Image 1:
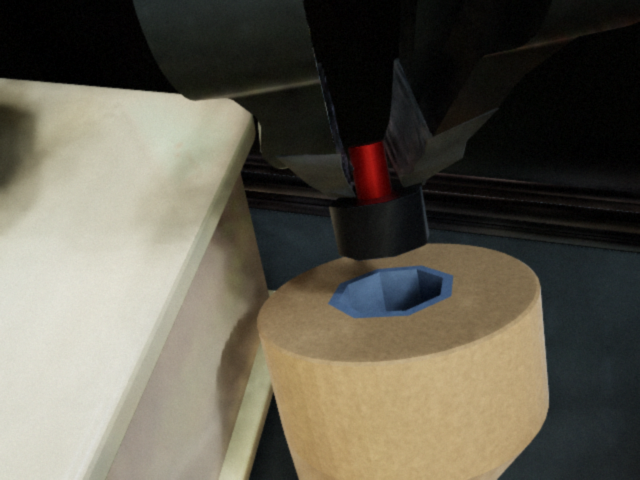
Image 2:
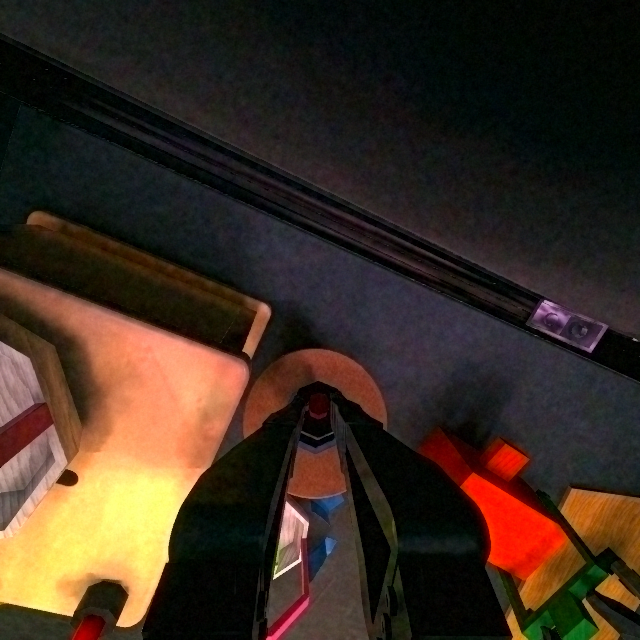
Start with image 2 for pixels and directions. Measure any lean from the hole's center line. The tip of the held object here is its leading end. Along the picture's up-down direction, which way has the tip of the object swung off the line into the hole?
Downward

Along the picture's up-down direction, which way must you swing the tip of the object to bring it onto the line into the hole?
Upward

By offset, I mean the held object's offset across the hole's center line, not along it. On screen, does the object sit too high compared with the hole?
Yes

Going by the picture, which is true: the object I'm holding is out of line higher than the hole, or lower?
higher
